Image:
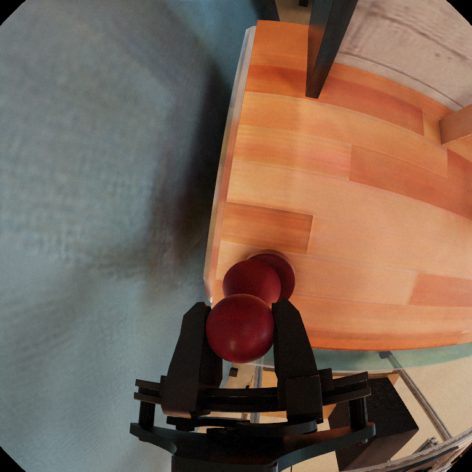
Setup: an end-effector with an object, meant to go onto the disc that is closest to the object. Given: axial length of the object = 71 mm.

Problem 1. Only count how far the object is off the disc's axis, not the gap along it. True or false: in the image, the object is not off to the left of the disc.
False

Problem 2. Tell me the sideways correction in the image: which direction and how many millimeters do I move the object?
Right, 9.1 mm

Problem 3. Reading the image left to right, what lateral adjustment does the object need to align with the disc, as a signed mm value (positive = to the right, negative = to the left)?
+9.1 mm

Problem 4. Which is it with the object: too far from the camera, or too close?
Too far from the camera, 3.7 mm.
